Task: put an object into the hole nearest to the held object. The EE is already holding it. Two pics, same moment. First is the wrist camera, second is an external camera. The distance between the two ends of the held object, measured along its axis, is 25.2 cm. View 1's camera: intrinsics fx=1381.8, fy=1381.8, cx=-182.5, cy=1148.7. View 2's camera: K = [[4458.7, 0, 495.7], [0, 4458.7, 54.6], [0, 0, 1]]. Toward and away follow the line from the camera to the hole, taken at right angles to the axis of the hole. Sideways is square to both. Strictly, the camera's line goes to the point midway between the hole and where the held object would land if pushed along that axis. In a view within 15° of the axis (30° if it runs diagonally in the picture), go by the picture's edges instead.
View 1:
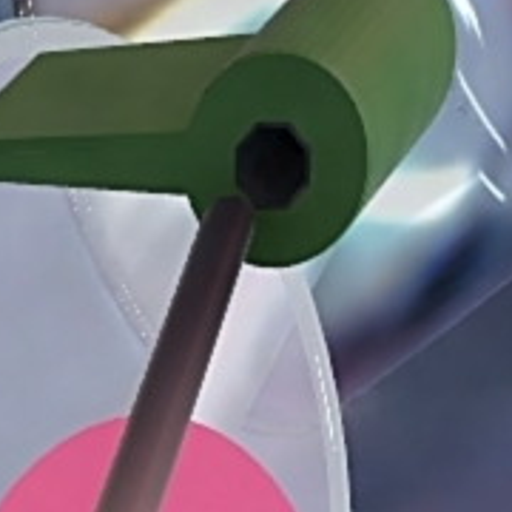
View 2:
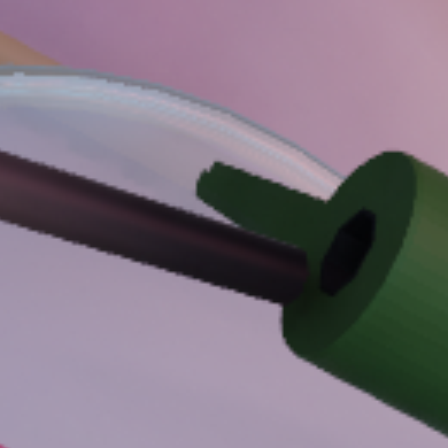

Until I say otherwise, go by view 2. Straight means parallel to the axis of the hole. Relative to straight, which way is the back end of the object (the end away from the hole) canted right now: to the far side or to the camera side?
Camera side
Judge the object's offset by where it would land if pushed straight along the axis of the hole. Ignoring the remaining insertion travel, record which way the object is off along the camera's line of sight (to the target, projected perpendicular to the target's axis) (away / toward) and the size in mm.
Away, 3.1 mm
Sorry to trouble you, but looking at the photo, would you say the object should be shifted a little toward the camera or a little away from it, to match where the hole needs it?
toward
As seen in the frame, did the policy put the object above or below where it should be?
Below
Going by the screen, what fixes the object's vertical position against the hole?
Bring it higher
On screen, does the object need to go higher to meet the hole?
Yes
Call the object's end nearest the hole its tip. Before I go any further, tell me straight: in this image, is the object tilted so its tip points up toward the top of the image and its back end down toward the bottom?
Yes
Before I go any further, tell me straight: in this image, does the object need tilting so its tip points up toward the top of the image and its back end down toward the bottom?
No
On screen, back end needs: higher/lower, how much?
Higher, 9°
